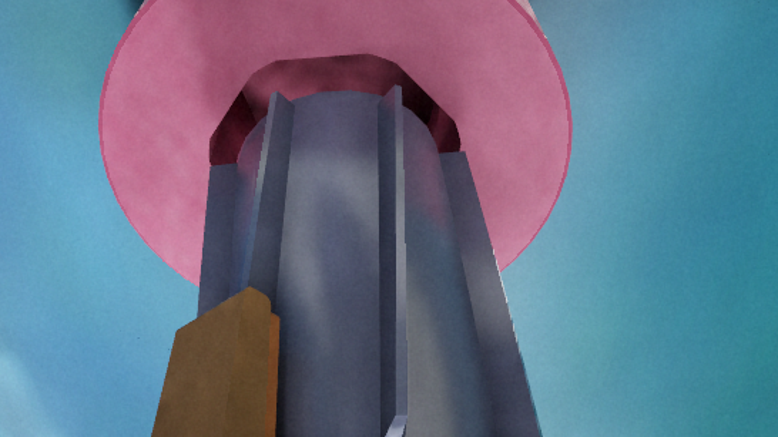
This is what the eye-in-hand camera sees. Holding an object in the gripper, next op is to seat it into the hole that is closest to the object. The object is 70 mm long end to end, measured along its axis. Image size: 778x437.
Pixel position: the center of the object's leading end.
[338, 171]
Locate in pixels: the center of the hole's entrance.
[335, 165]
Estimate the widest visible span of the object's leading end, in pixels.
202 px
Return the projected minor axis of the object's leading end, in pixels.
147 px
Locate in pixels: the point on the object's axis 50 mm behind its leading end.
[359, 400]
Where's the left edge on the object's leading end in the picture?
[236, 173]
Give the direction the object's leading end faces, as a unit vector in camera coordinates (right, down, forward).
[-0.08, -0.69, 0.72]
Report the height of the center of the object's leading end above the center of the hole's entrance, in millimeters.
3.3 mm
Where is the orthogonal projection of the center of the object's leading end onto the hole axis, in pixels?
[334, 174]
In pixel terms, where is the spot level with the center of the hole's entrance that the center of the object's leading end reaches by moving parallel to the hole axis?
[338, 162]
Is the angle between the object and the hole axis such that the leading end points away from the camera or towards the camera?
towards
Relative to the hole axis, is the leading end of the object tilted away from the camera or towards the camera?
towards
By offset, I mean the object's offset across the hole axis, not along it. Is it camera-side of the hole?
Yes.
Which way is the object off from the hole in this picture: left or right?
right
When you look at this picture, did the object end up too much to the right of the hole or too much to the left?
right
